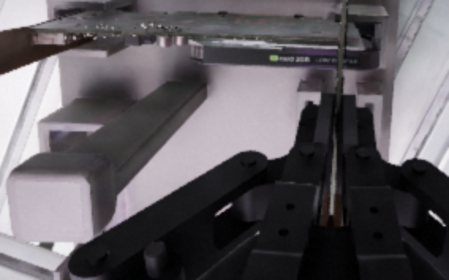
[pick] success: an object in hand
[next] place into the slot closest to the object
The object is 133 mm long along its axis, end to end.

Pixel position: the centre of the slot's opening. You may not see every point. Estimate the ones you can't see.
(331, 211)
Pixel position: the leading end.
(332, 187)
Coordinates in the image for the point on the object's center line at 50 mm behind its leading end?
(336, 122)
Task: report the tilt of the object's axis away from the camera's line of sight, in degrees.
34 deg
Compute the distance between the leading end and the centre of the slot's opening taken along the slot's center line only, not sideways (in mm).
23.6 mm
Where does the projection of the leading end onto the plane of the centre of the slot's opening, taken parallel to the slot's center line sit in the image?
(330, 219)
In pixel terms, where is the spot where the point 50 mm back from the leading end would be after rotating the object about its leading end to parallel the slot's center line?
(336, 108)
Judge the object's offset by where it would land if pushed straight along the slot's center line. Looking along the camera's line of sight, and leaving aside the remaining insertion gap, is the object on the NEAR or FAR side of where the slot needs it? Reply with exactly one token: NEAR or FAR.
NEAR
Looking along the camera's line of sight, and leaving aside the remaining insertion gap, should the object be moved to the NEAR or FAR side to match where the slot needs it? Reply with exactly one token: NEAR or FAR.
FAR
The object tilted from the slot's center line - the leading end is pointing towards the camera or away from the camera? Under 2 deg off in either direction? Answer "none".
Away
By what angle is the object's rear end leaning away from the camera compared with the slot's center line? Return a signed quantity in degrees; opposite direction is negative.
-11
